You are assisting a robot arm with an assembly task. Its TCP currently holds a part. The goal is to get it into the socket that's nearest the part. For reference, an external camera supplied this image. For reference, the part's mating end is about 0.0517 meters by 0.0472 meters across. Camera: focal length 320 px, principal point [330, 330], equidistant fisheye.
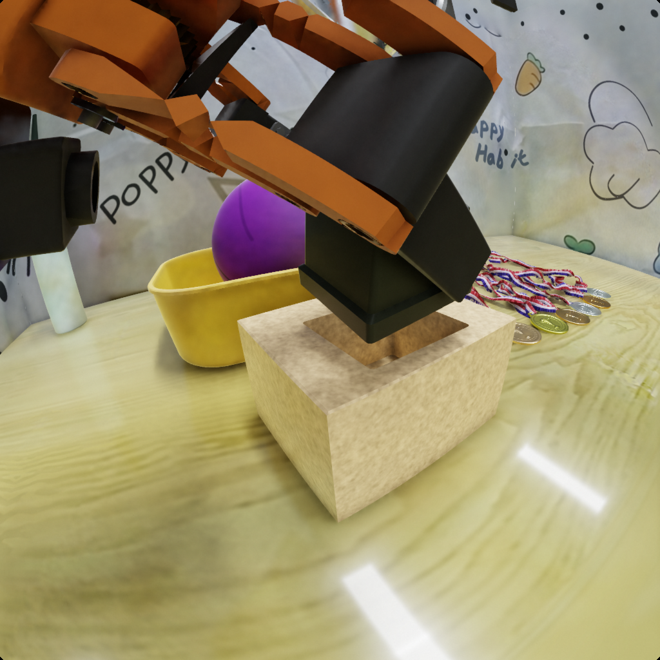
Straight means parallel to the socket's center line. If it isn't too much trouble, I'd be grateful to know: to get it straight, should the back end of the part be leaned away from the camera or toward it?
Away

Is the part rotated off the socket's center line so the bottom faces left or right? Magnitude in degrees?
left, 2 degrees

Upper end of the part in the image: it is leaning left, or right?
right

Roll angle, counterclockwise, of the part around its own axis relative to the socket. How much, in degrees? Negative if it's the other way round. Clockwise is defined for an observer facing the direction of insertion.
-1

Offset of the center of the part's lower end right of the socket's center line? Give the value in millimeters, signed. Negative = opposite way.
0.0
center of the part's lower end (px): [385, 285]
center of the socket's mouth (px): [385, 323]
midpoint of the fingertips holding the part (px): [415, 246]
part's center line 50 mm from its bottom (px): [385, 155]
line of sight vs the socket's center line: 66 degrees
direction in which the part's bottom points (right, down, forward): [0.07, 0.77, 0.63]
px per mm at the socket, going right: 2.4

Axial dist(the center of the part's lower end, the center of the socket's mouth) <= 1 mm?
no
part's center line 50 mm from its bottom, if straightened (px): [380, 154]
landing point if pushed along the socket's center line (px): [385, 323]
